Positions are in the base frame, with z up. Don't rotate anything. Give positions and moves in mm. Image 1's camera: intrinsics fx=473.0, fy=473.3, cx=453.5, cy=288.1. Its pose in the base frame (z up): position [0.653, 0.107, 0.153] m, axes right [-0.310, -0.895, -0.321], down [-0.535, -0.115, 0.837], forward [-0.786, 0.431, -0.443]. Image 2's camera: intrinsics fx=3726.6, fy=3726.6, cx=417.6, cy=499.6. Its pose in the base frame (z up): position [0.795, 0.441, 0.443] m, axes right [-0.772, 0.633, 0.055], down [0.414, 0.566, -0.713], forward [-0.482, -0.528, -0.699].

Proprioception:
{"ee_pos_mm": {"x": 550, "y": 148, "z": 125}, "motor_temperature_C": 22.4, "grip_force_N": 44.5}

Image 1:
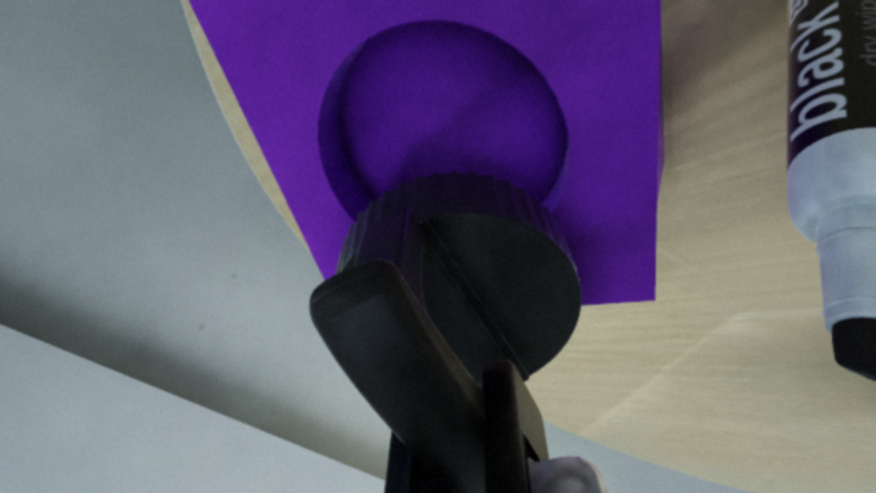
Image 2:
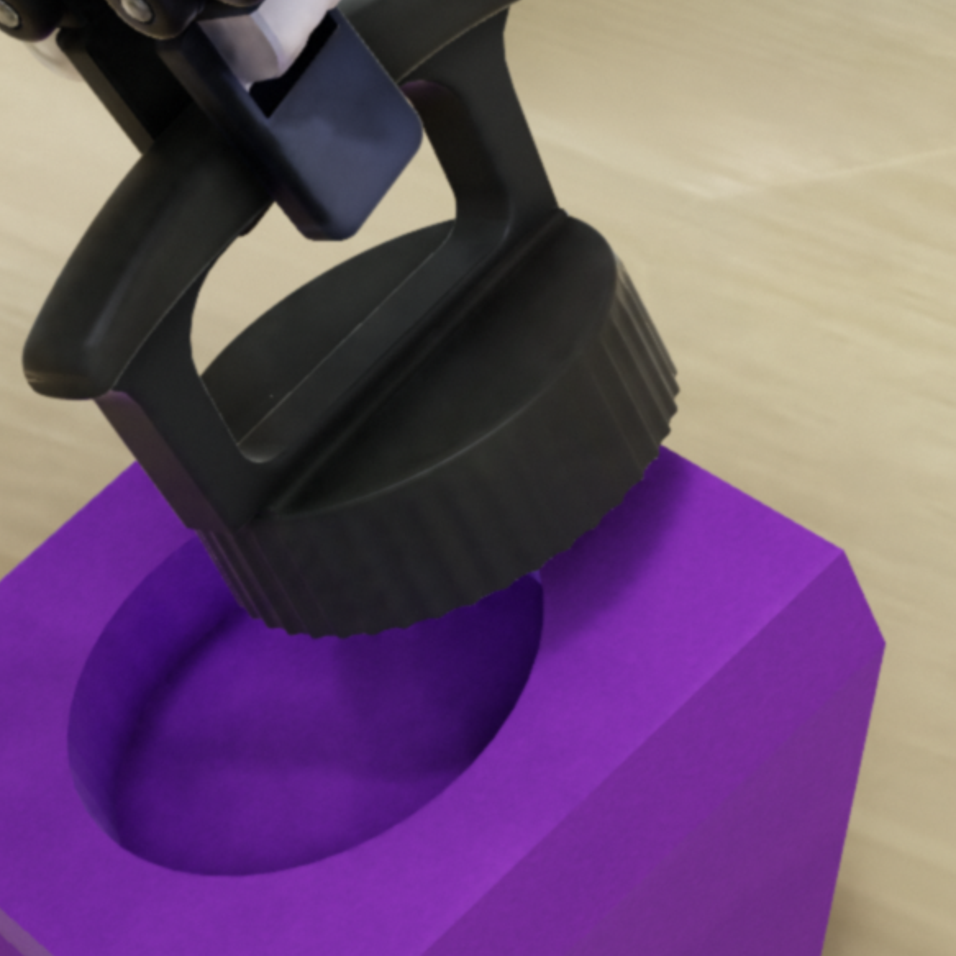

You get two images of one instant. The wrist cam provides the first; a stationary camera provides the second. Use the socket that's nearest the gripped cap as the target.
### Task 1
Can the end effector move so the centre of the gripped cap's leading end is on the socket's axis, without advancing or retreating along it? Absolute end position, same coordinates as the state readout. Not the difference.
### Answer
{"x": 580, "y": 148, "z": 114}
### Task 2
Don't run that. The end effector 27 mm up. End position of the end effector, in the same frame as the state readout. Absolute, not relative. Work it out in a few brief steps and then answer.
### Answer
Now at {"x": 550, "y": 148, "z": 125}
Move by {"x": 0, "y": 0, "z": 27}
x: 550 + 0 = 550
y: 148 + 0 = 148
z: 125 + 27 = 152
Final answer: {"x": 550, "y": 148, "z": 152}
